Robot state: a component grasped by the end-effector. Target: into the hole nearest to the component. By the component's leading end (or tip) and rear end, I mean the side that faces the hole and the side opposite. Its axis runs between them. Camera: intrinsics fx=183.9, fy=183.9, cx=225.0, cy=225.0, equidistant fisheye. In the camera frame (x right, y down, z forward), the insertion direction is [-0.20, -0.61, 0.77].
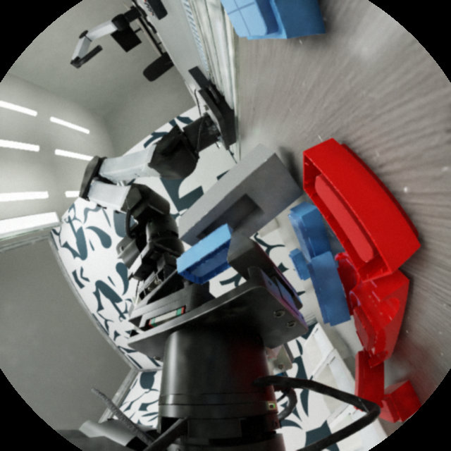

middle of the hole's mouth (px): [230, 224]
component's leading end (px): [209, 246]
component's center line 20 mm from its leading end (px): [212, 261]
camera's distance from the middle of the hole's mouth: 18.2 cm
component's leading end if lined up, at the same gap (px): [232, 229]
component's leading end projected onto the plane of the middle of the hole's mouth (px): [208, 242]

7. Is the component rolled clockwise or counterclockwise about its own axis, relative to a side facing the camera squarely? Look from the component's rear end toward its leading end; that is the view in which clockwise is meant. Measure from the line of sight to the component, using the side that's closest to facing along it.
counterclockwise

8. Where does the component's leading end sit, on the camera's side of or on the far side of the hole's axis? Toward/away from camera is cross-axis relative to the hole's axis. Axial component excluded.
far side

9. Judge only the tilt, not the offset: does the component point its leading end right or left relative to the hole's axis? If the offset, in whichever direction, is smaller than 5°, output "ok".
ok

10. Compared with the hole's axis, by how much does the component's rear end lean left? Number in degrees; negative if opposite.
-1

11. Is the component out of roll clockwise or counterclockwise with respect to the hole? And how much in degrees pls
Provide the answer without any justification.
clockwise, 6°

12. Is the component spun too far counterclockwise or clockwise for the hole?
Clockwise
